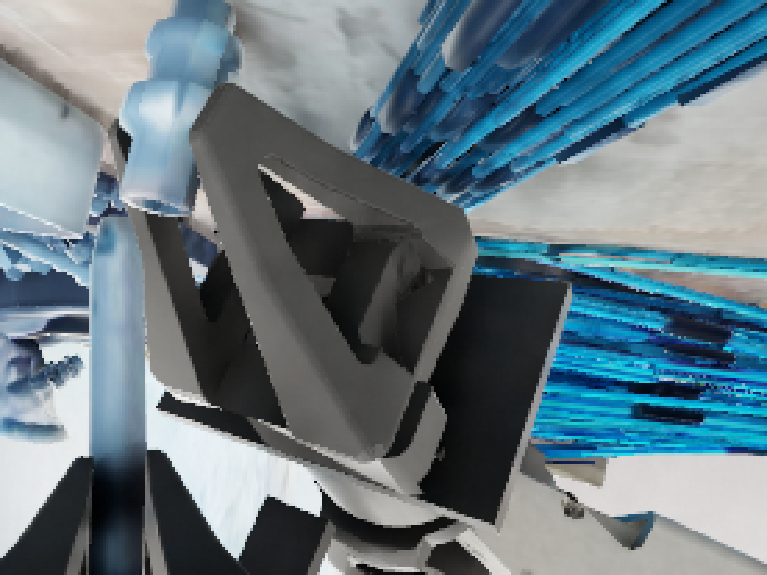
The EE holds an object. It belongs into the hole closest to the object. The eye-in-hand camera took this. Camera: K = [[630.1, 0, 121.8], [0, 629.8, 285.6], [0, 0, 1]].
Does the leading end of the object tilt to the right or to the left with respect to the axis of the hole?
left

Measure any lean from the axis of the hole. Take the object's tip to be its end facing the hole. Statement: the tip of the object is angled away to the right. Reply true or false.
false

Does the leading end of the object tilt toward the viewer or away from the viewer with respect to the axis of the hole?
away

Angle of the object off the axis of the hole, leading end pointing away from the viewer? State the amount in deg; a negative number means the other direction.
12.0

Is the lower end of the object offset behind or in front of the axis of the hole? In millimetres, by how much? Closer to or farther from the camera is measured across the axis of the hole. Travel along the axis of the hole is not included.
Can't tell exactly from this view: somewhere between 3.0 mm in front and 8.0 mm behind. A closer look or another angle would help.

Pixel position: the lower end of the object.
(115, 221)

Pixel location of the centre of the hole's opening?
(155, 205)

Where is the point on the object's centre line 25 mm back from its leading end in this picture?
(117, 344)

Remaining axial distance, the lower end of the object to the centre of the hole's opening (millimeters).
5.0 mm

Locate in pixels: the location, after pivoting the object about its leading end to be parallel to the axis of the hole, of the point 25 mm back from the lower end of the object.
(86, 342)

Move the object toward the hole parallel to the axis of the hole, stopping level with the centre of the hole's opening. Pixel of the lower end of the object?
(121, 198)
